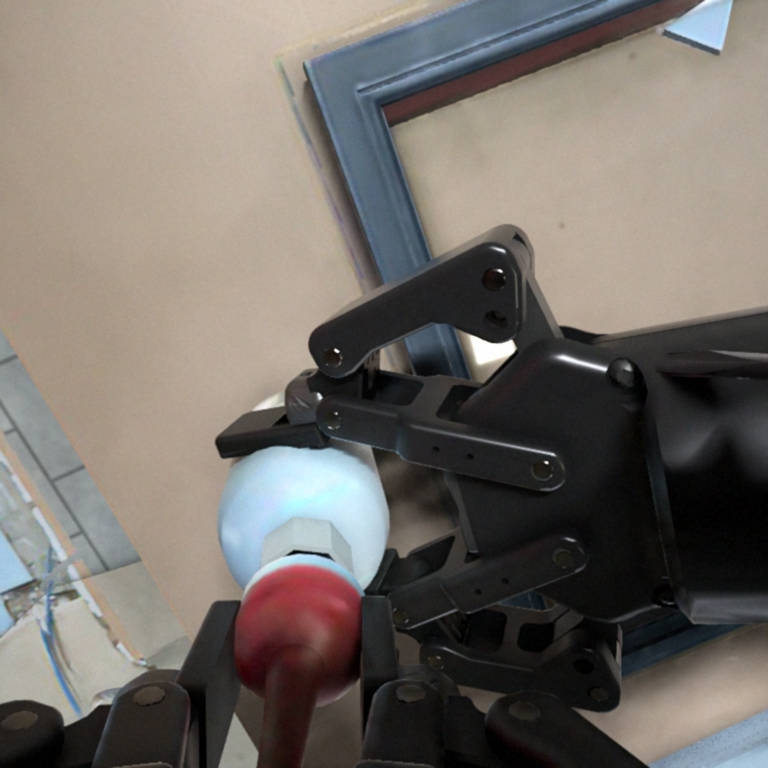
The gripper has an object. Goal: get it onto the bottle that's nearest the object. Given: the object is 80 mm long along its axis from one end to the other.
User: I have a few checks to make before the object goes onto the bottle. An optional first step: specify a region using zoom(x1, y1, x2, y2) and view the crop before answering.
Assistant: zoom(70, 398, 440, 768)
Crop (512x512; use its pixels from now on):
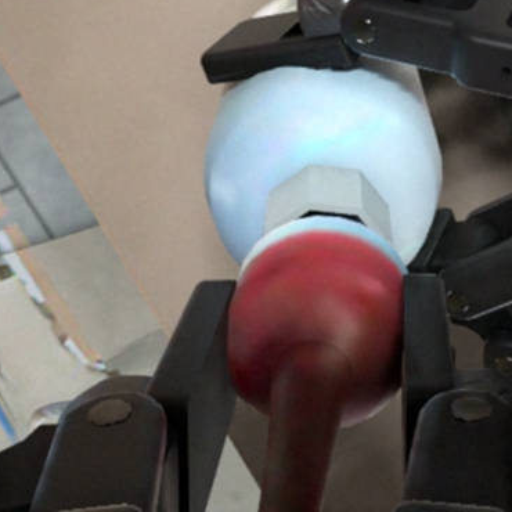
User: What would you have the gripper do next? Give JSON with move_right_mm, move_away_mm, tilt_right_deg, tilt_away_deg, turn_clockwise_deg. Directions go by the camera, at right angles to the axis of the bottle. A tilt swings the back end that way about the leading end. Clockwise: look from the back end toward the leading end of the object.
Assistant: {"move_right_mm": 0.0, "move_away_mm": -2.1, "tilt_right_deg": 5, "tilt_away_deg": 4, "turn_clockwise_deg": 0}
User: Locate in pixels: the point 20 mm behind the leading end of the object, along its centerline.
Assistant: (314, 362)
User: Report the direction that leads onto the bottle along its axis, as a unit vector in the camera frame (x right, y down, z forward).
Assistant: [-0.11, -0.27, 0.96]
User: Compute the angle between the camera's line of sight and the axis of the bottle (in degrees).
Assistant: 33
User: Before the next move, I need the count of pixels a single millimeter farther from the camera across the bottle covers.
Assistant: 4.8
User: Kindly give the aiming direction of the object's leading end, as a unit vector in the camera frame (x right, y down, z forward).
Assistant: [-0.04, -0.19, 0.98]
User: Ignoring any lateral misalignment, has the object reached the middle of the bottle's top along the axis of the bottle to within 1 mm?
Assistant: No
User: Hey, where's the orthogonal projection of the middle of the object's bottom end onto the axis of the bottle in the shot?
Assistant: (324, 284)
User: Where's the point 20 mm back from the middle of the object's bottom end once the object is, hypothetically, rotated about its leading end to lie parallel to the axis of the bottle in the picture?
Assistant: (324, 370)
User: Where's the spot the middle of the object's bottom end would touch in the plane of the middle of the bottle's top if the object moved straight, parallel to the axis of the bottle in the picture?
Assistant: (324, 274)
